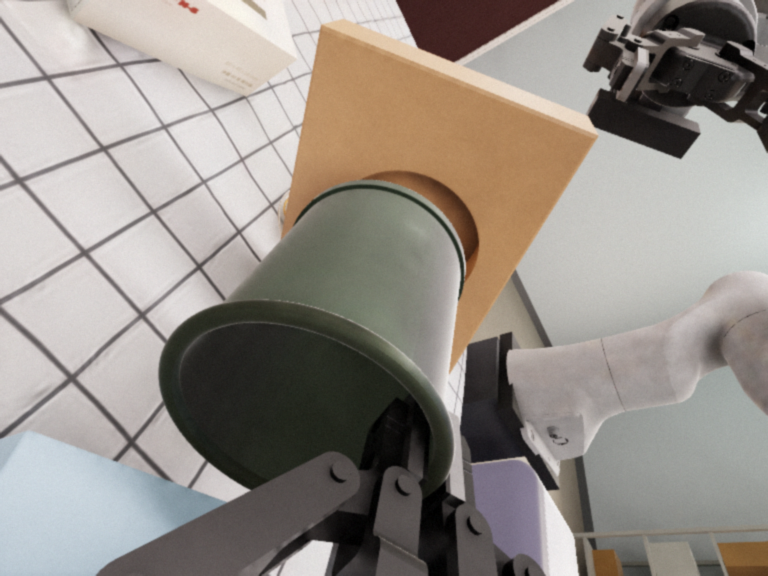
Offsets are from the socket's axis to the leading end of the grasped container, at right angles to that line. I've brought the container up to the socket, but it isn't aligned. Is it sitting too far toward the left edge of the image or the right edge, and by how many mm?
The left edge, 7.9 mm
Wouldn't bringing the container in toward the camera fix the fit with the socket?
No
